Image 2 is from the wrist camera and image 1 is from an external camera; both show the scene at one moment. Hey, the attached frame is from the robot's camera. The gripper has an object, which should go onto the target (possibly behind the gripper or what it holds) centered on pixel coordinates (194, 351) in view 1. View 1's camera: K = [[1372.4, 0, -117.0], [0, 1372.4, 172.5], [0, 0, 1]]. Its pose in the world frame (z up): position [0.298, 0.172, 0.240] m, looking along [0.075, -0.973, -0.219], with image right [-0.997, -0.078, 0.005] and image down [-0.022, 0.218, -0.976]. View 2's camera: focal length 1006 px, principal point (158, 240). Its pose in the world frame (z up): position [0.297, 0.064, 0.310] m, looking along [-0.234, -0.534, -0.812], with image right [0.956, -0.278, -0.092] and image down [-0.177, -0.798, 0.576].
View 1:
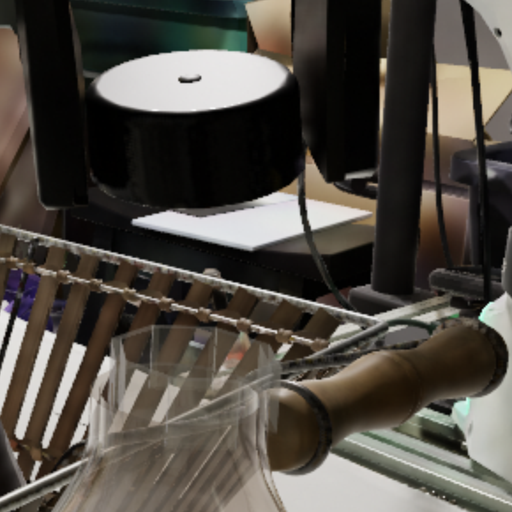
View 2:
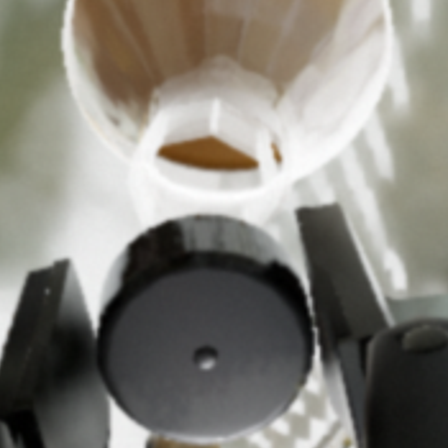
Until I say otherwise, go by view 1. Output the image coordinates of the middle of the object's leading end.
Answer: (195, 167)
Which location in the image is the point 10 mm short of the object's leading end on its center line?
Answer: (192, 101)
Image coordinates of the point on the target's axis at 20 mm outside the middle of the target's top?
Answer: (201, 218)
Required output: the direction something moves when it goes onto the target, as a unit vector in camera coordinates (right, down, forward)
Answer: [0.00, 0.98, 0.22]
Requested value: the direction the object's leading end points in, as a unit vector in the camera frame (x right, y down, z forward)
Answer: [0.12, 0.92, 0.36]
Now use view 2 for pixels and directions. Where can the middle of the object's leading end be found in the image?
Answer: (202, 309)
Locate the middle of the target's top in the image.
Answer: (202, 193)
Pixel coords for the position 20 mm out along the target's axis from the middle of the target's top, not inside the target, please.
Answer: (194, 266)
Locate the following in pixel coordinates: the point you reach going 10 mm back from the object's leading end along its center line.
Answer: (203, 345)
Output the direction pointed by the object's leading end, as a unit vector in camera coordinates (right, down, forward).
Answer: [0.03, -0.42, 0.91]
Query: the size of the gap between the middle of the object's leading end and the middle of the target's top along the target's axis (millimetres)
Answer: 26.7 mm
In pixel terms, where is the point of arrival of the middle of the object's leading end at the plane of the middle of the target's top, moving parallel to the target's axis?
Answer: (212, 207)
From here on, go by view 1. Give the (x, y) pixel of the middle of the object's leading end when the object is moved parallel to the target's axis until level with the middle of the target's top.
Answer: (185, 344)
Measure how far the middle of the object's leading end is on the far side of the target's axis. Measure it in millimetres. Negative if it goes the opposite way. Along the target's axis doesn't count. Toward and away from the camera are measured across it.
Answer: 2.7
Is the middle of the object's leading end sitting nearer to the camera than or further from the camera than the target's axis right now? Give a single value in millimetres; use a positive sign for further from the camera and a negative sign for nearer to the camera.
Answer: 2.7
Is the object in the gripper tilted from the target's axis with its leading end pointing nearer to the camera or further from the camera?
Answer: further
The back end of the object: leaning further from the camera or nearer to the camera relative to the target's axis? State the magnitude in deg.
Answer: nearer, 10°
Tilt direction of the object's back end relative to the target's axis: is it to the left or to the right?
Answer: left
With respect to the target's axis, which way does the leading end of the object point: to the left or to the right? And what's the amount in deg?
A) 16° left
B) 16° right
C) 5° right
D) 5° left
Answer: C
